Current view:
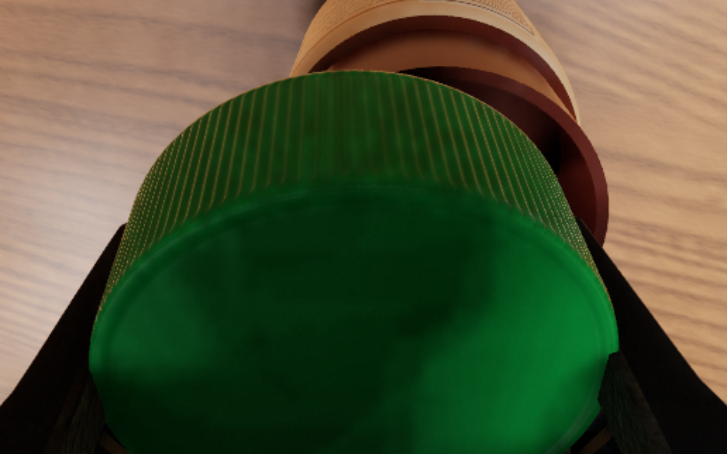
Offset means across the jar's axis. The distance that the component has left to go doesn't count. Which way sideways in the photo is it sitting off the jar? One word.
left
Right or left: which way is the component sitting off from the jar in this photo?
left
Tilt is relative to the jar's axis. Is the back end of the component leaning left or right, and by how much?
Right, 4°
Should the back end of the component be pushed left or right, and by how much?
Left, 4°
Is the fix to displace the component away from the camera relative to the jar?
Yes
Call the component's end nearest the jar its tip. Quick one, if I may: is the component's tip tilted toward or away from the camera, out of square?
Toward
